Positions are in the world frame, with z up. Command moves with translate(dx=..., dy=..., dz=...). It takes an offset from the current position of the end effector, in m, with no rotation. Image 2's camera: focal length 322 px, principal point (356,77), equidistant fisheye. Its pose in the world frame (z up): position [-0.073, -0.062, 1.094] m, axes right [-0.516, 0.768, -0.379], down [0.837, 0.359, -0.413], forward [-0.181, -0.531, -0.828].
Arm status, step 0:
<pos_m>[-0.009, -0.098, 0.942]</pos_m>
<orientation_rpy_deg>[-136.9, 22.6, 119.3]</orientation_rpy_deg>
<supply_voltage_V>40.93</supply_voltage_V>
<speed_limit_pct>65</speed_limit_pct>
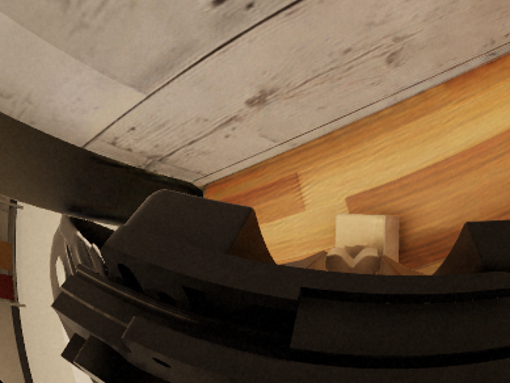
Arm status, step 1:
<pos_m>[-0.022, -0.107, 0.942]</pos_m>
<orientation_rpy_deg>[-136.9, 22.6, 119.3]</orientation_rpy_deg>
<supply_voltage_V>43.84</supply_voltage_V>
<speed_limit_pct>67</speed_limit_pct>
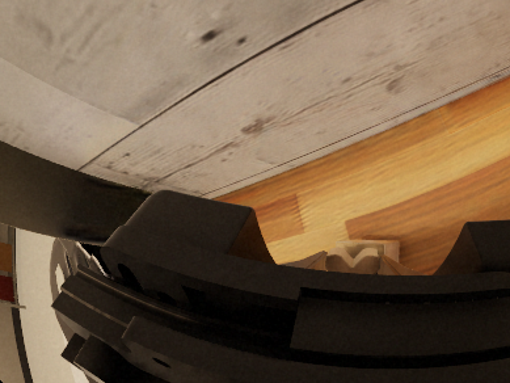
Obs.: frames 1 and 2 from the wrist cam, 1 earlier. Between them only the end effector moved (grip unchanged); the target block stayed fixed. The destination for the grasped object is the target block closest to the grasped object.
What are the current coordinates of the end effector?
[-0.022, -0.107, 0.942]

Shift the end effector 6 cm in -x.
translate(dx=-0.060, dy=0.000, dz=0.000)
